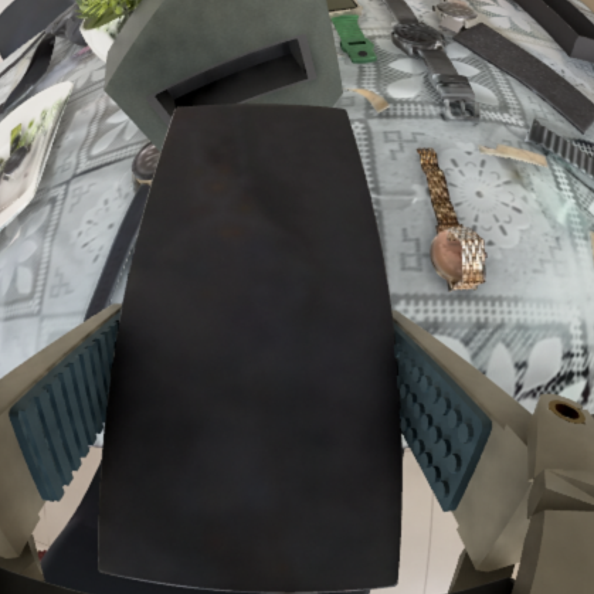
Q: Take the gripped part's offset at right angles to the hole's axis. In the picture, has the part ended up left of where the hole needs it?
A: No
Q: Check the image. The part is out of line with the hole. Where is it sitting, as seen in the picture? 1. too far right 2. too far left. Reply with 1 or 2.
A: 1
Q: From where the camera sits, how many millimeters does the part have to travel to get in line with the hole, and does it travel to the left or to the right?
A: 4.1 mm, to the left
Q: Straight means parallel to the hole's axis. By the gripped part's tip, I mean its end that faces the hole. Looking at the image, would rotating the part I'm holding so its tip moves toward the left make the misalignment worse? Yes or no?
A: No
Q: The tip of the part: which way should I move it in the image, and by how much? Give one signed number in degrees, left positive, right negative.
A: 13°
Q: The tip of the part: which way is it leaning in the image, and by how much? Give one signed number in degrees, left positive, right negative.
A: -13°
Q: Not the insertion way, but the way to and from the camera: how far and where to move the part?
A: 3.0 mm farther from the camera
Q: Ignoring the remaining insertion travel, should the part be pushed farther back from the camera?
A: Yes.
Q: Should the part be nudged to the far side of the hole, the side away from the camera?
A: Yes
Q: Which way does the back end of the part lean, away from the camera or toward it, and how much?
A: Toward the camera, 10 degrees.
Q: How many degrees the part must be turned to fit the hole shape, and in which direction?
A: 17° counterclockwise
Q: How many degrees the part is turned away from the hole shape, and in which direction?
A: 17° clockwise
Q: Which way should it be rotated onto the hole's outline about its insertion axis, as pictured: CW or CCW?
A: CCW
